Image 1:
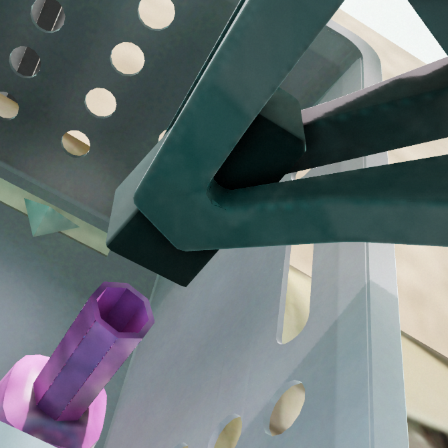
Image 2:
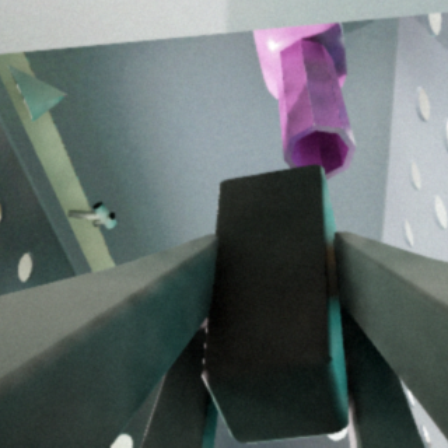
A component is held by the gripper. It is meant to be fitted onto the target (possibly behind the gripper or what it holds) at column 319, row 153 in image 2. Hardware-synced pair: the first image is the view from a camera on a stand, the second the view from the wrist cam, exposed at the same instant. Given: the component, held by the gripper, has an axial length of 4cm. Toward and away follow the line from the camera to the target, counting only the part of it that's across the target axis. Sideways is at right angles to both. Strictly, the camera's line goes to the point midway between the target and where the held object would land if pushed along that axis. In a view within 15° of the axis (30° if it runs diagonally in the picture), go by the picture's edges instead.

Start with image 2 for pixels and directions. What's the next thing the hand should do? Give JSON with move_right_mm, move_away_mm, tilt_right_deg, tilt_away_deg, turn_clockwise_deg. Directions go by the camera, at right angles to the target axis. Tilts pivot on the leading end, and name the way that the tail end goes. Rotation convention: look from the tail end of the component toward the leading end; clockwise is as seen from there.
{"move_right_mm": 9.2, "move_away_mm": -1.9, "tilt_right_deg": 3, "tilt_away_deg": 6, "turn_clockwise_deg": 0}

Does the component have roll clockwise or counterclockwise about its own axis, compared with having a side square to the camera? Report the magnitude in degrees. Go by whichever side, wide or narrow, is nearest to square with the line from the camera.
13 degrees counterclockwise
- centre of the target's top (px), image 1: x=122, y=309
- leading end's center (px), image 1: x=151, y=235
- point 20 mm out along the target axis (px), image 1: x=163, y=252
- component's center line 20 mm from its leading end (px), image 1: x=205, y=174
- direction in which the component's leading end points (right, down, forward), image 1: [-0.54, 0.62, 0.57]
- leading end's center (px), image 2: x=280, y=213
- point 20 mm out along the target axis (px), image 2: x=331, y=222
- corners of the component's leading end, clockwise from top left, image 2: x=217, y=181, x=322, y=162, x=339, y=243, x=243, y=258
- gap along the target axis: 14.2 mm
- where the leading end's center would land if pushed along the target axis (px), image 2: x=277, y=166
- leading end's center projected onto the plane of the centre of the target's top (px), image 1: x=123, y=275
